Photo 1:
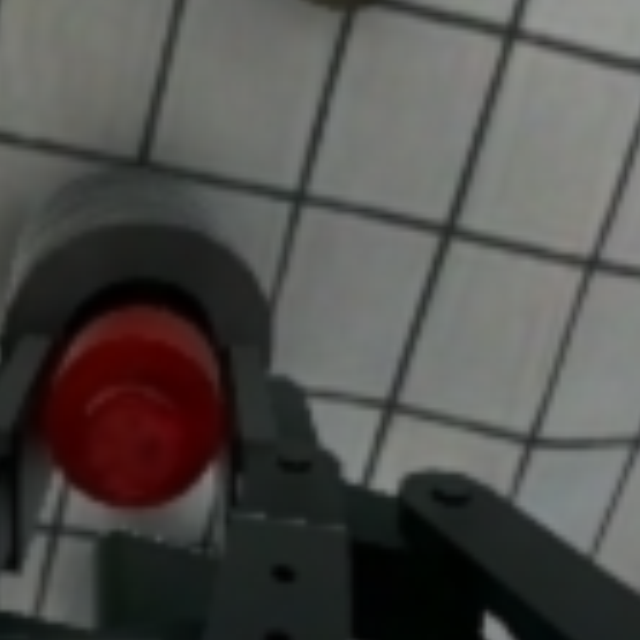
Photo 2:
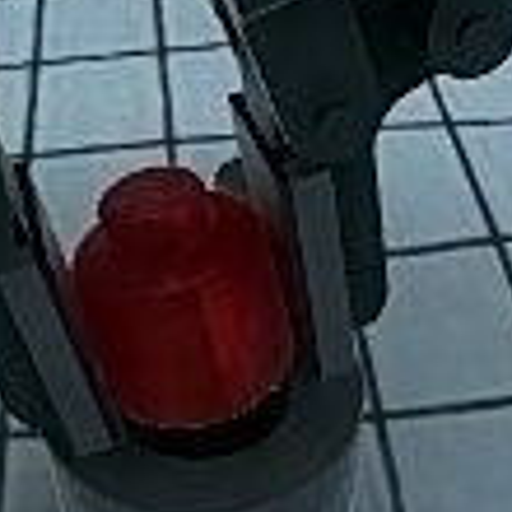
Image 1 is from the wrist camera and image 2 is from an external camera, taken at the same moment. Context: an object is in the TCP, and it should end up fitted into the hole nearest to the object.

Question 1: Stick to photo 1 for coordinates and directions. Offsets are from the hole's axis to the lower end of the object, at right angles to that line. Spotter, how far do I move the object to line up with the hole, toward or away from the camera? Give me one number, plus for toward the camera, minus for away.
+2.6 mm
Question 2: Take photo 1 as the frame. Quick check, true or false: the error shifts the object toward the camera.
False
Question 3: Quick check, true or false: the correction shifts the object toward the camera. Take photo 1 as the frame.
True
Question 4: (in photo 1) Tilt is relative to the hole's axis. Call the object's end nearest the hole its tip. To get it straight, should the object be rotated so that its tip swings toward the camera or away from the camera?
Toward the camera
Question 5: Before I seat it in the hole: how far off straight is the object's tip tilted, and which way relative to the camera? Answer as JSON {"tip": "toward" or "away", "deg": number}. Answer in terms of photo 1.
{"tip": "away", "deg": 11}
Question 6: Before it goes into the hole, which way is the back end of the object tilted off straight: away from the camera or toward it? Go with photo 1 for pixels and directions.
The back end is tilted 11° toward the camera.
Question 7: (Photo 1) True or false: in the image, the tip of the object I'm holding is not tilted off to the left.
True
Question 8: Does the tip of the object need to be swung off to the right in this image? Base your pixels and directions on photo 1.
No.
